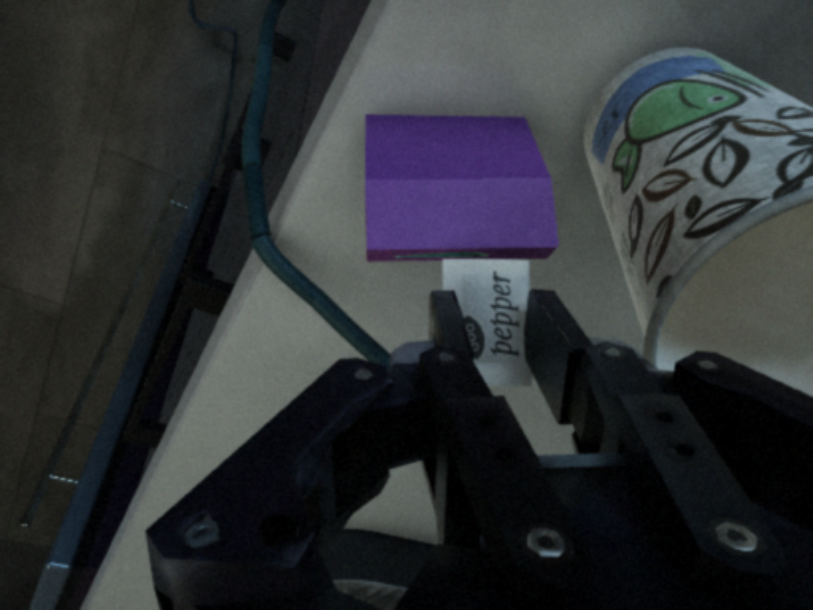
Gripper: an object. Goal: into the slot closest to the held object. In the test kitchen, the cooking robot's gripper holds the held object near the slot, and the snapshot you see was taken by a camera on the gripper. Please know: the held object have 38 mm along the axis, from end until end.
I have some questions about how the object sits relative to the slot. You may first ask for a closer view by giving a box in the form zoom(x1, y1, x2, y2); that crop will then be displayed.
zoom(350, 200, 630, 480)
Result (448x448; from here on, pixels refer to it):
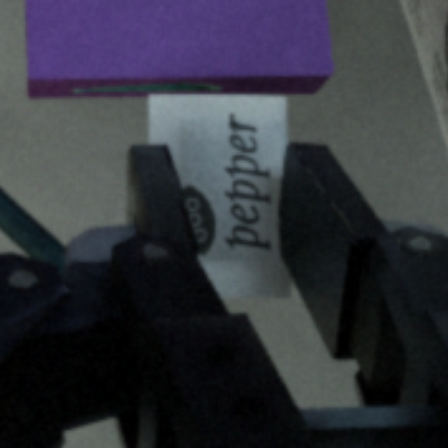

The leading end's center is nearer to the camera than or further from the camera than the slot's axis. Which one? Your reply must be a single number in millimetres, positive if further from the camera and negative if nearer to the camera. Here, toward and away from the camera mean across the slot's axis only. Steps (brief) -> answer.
Leading end at [218, 95], slot at [144, 87]
Gap along the axis ≈ 6.4 mm
Pushed straight in, it lands at [215, 63]
Its miss has a component of 18.5 px nearer to the camera
Scale that way ≈ 1.74 px/mm
Offset = 18.5 / 1.74 = 10.6 mm
Final answer: -10.6

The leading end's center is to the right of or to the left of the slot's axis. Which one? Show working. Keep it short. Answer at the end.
Leading end at [218, 95], slot at [144, 87]
Gap along the axis ≈ 6.4 mm
Pushed straight in, it lands at [215, 63]
Its miss has a component of 72.7 px to the right
Scale that way ≈ 5.07 px/mm
Offset = 72.7 / 5.07 = 14.3 mm
Final answer: Right

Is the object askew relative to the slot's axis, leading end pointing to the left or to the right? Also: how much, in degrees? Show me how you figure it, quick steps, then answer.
Leading end at [218, 95]
30 mm back along its center line: [221, 253]
If it were straight, that would be at [230, 251]
The difference has a component of 8.6 px to the left
At about 5.47 px/mm, that's 8.6 / 5.47 = 1.6 mm
Its tail end leans asin(1.6 / 30) = 3° that way, so its leading end points to the right
Final answer: 3° right

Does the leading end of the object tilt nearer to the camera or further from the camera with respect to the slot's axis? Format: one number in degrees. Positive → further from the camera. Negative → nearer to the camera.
-6

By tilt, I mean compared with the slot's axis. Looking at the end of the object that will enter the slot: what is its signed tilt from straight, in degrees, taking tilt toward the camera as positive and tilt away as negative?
6°

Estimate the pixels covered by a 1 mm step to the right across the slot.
4.9

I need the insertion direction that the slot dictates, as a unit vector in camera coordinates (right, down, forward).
[-0.04, -0.97, 0.26]

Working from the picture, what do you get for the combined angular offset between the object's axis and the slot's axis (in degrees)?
7
